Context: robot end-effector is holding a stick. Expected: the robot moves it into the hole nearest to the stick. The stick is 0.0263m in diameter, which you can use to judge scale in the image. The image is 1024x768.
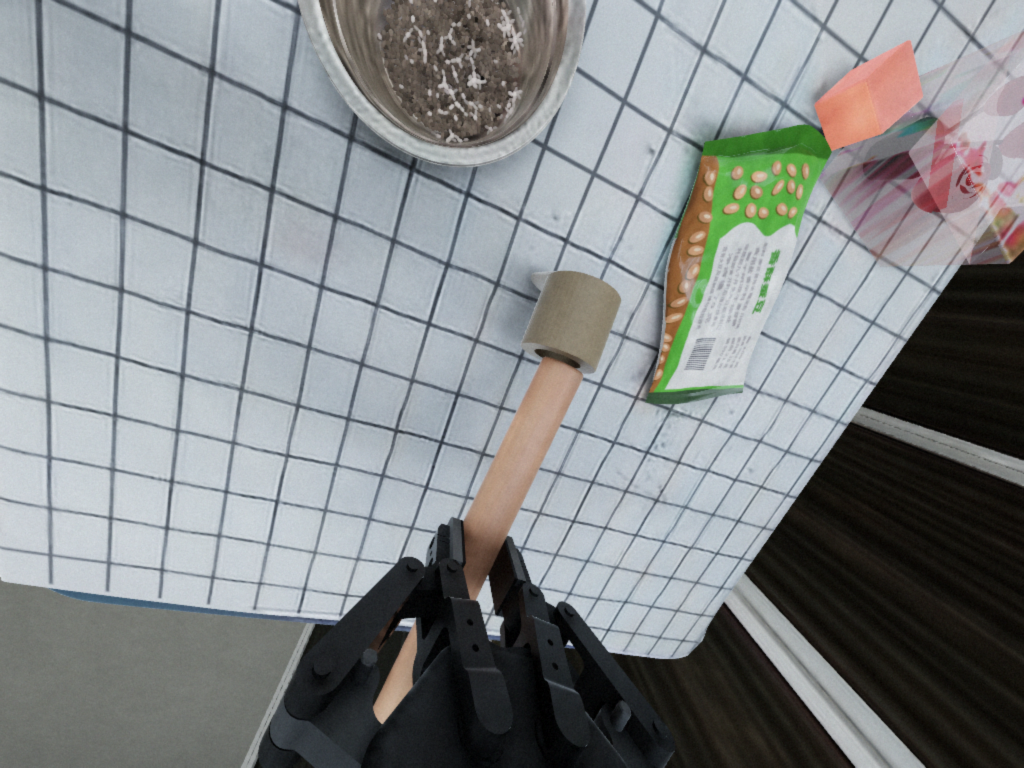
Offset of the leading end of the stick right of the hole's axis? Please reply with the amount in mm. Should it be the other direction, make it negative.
5.1
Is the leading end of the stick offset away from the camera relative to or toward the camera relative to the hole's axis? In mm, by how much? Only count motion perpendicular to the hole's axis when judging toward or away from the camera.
Hard to tell from this view: somewhere between 7.0 mm toward and 5.0 mm away. A closer look or another angle would help.
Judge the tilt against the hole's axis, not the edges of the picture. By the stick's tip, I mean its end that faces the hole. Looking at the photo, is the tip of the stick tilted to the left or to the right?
To the right.
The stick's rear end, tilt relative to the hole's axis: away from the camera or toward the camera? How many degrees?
away, 4 deg
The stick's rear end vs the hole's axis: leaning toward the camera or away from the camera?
away
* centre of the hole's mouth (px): (557, 359)
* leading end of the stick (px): (563, 365)
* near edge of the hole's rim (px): (558, 353)
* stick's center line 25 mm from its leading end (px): (545, 403)
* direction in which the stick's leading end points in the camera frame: [0.44, -0.90, 0.01]
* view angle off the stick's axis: 82 deg
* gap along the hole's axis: 3.3 mm
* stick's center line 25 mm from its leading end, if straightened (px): (548, 405)
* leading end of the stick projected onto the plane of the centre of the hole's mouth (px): (565, 360)
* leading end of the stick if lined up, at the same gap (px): (555, 363)
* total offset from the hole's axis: 7.1 mm
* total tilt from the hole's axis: 6 deg
